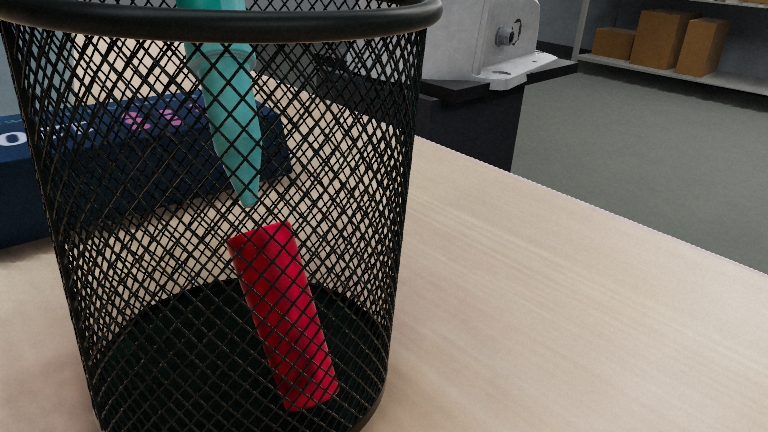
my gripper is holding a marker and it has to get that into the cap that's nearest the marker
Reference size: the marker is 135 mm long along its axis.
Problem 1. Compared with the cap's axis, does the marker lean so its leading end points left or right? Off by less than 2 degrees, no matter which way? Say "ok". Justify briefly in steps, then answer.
Leading end at [250, 206]
50 mm back along its center line: [212, 11]
If it were straight, that would be at [184, 5]
The difference has a component of 25.5 px right
At about 4.27 px/mm, that's 25.5 / 4.27 = 6.0 mm
Its tail end leans asin(6.0 / 50) = 7° that way, so its leading end points left
=> left
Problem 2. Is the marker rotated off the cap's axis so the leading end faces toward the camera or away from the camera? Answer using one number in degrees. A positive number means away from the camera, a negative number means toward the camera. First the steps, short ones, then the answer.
Leading end at [250, 206]
50 mm back along its center line: [212, 11]
If it were straight, that would be at [184, 5]
The difference has a component of 9.3 px away from the camera
At about 2.06 px/mm, that's 9.3 / 2.06 = 4.5 mm
Its tail end leans asin(4.5 / 50) = 5° that way, so its leading end points toward the camera
=> -5
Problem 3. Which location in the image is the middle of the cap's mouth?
[257, 231]
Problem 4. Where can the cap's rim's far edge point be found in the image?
[258, 233]
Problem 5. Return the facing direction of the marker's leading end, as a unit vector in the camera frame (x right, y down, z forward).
[0.23, 0.96, -0.16]
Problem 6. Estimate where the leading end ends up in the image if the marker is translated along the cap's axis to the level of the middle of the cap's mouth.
[257, 226]
